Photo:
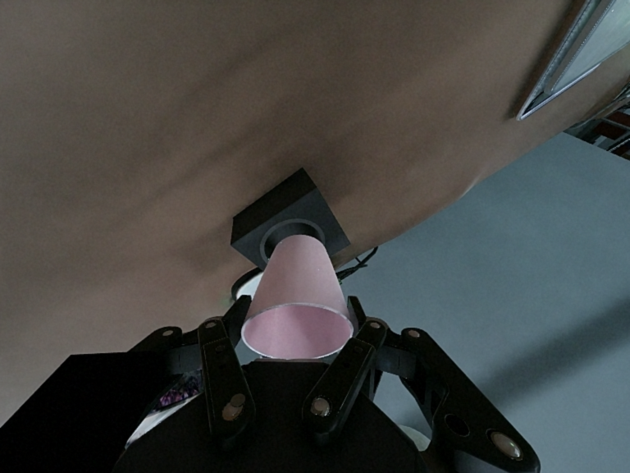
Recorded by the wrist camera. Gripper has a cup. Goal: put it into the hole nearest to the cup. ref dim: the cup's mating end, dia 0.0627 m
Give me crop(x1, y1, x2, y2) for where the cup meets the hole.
crop(200, 170, 380, 350)
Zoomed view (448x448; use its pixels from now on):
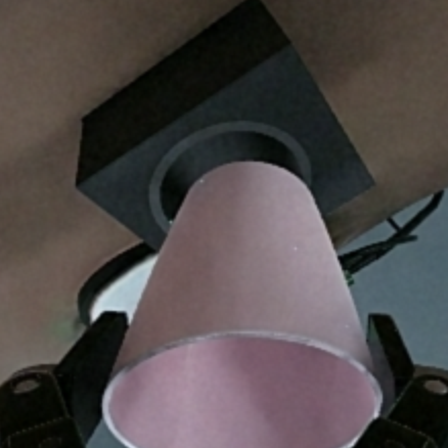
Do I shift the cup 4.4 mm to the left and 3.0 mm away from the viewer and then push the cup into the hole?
No. Tilt the cup's rear end 13 degrees to the right and 3 degrees away from the viewer, pivoting on its leading end. Then make that move, and push it straight in.
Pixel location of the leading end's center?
[250, 211]
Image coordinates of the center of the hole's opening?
[233, 192]
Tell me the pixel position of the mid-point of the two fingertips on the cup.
[252, 331]
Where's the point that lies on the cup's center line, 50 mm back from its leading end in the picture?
[247, 311]
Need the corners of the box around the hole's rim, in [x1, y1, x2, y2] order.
[160, 131, 301, 243]
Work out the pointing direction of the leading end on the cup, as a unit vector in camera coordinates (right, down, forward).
[-0.05, -0.59, 0.81]
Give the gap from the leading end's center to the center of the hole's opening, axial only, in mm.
18.2 mm
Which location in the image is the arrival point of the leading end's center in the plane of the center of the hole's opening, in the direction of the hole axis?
[241, 184]
